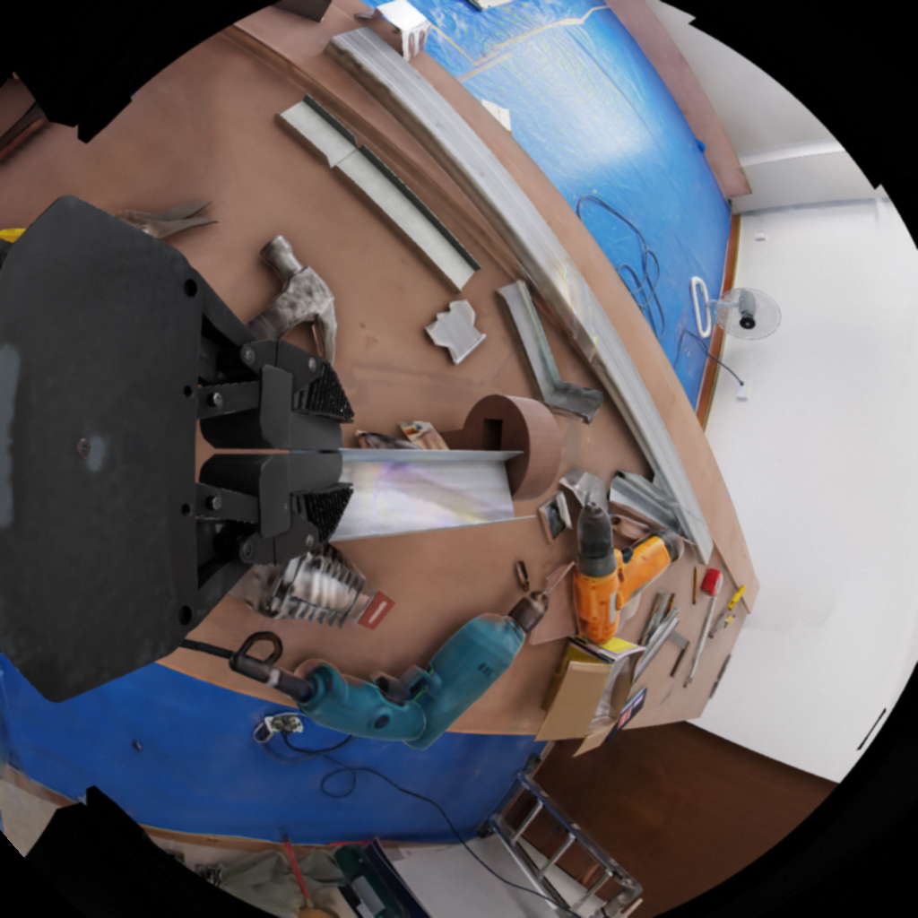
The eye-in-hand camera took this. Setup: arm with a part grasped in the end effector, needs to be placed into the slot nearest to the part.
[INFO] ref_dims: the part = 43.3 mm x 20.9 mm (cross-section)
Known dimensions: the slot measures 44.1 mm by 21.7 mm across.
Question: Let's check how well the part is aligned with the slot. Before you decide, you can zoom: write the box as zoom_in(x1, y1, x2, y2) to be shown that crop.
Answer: zoom_in(300, 340, 630, 670)
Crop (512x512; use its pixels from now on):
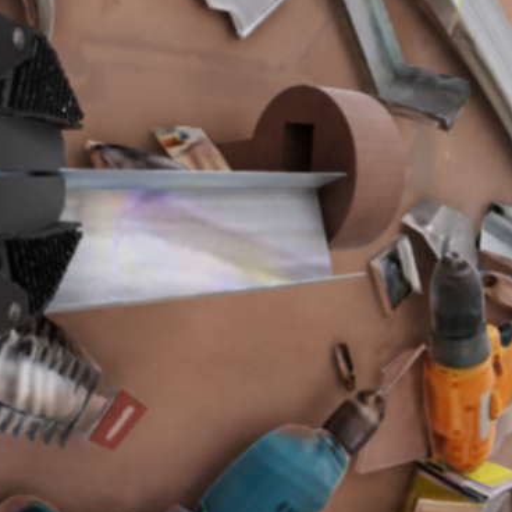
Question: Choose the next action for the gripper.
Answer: Roll the part 23 degrees clockwise, as seen from its tail end. Move the part 27 mm toward the top of the picture and 31 mm away from the viewer. Then guide it straight in.
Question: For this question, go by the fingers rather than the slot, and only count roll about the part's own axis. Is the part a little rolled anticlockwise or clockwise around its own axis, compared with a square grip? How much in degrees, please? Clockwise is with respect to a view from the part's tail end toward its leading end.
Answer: 17 degrees anticlockwise
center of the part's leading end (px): [339, 228]
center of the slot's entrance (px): [295, 169]
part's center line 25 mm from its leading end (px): [295, 231]
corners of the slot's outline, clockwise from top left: [284, 121], [314, 123], [307, 219], [278, 212]
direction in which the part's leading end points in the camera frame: [0.81, 0.00, 0.58]
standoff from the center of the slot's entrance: 2 mm
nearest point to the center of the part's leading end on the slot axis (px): [292, 169]
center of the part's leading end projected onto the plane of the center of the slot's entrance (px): [342, 228]
